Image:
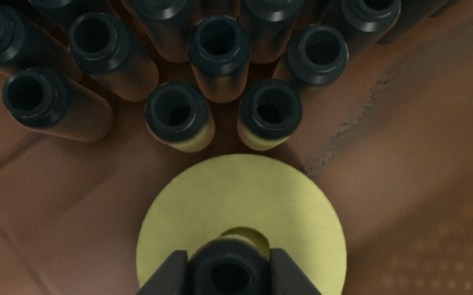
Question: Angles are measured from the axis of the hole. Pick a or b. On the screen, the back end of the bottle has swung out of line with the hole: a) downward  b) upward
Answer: b

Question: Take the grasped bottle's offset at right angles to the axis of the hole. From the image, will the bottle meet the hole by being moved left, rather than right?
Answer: No

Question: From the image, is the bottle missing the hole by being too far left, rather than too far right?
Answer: Yes
